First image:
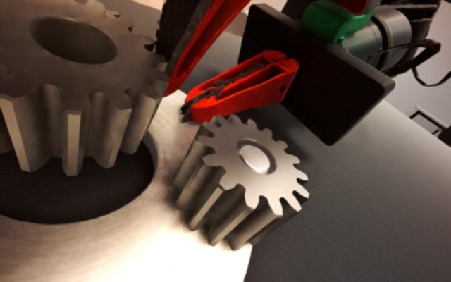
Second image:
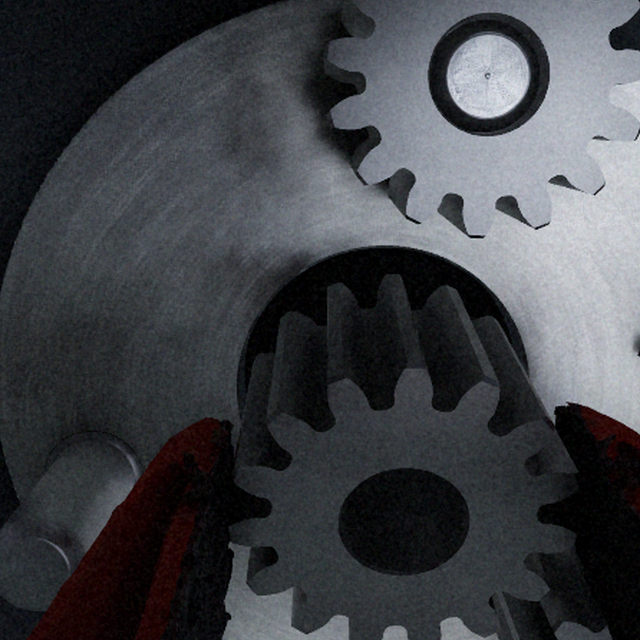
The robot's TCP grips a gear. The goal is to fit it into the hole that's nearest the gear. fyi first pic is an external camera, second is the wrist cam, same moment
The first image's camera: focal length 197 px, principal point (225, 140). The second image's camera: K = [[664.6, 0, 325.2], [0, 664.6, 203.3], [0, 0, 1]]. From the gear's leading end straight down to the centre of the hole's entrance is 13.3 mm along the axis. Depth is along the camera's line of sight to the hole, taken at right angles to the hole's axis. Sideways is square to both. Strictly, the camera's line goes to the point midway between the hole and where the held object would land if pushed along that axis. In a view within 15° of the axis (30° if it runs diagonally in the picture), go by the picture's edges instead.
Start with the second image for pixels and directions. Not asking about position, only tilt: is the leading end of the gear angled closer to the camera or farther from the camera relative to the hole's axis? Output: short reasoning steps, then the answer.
Leading end at (385, 399)
20 mm back along its center line: (398, 490)
If it were straight, that would be at (399, 465)
The difference has a component of 25.3 px farther from the camera
At about 7.48 px/mm, that's 25.3 / 7.48 = 3.4 mm
Its rear end leans asin(3.4 / 20) = 10° that way, so its leading end points closer to the camera
=> closer
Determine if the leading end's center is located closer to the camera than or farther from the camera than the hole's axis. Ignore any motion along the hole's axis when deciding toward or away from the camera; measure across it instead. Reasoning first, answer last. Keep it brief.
The second image: leading end at (385, 399), hole at (383, 389)
The first image: leading end at (74, 113), hole at (81, 150)
Let g be the gap along the axis, d the offset away from the second image's camera, and s the offset to the right in the second image
s ≈ 0.0 mm
In the second image it looks 1.5 mm out along the axis: 0.39 g + 0.92 d = 1.5
In the first image it looks 11.5 mm out along the axis: 0.65 g - 0.69 d + 0.32 s = 11.5
Solving: g = 13.4 mm, d = -4.0 mm
=> closer
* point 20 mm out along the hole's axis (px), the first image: (81, 104)
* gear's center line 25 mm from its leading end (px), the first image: (77, 42)
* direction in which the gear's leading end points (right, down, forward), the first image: [-0.52, 0.55, 0.65]
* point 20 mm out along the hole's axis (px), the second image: (394, 444)
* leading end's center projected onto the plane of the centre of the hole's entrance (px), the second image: (378, 367)
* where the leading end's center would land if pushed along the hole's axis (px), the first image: (75, 142)
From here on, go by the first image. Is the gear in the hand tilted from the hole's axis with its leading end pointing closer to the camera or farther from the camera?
farther
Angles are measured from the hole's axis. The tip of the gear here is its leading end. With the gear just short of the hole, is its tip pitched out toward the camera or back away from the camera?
Back away from the camera
